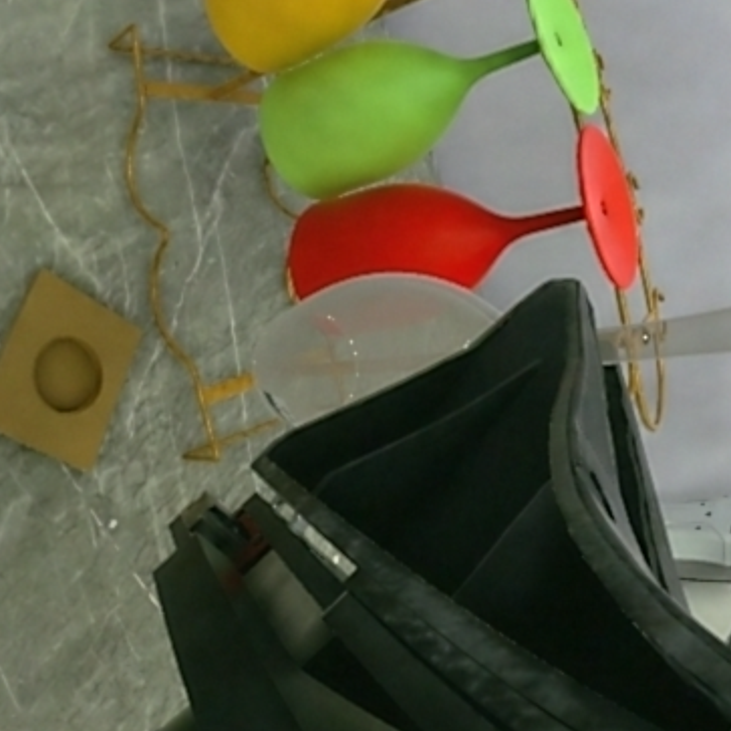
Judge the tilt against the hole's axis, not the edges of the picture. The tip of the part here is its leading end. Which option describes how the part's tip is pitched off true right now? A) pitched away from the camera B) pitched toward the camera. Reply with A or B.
A
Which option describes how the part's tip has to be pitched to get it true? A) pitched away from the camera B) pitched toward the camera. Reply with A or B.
B
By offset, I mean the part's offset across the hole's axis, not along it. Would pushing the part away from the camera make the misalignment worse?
Yes
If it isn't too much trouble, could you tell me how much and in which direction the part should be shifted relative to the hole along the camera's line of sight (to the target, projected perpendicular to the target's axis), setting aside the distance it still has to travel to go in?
14.2 mm toward the camera
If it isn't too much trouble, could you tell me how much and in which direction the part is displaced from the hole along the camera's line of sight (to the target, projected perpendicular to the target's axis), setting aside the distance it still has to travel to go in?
14.2 mm away from the camera
